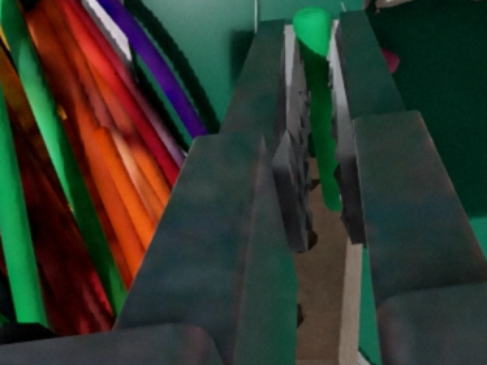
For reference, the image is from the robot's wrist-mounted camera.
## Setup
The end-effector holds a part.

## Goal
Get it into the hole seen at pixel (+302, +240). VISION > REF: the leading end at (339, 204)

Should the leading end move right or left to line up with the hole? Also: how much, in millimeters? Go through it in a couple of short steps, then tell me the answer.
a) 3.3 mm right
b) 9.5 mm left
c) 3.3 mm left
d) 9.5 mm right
Leading end at (339, 204), hole at (302, 240)
Gap along the axis ≈ 13.5 mm
Pushed straight in, it lands at (345, 247)
Its miss has a component of 41.4 px right
Scale that way ≈ 4.36 px/mm
Offset = 41.4 / 4.36 = 9.5 mm
So: b
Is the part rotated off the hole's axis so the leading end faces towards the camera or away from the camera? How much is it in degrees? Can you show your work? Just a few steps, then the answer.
Leading end at (339, 204)
30 mm back along its center line: (321, 86)
If it were straight, that would be at (323, 84)
The difference has a component of 1.7 px towards the camera
At about 2.77 px/mm, that's 1.7 / 2.77 = 0.6 mm
Its rear end leans asin(0.6 / 30) = 1° that way, so its leading end points away from the camera
So: Away, 1°
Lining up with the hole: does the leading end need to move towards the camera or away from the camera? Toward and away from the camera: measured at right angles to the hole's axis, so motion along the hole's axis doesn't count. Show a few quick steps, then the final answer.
Leading end at (339, 204), hole at (302, 240)
Gap along the axis ≈ 13.5 mm
Pushed straight in, it lands at (345, 247)
Its miss has a component of 15.3 px towards the camera
Scale that way ≈ 3.28 px/mm
Offset = 15.3 / 3.28 = 4.7 mm
So: Away
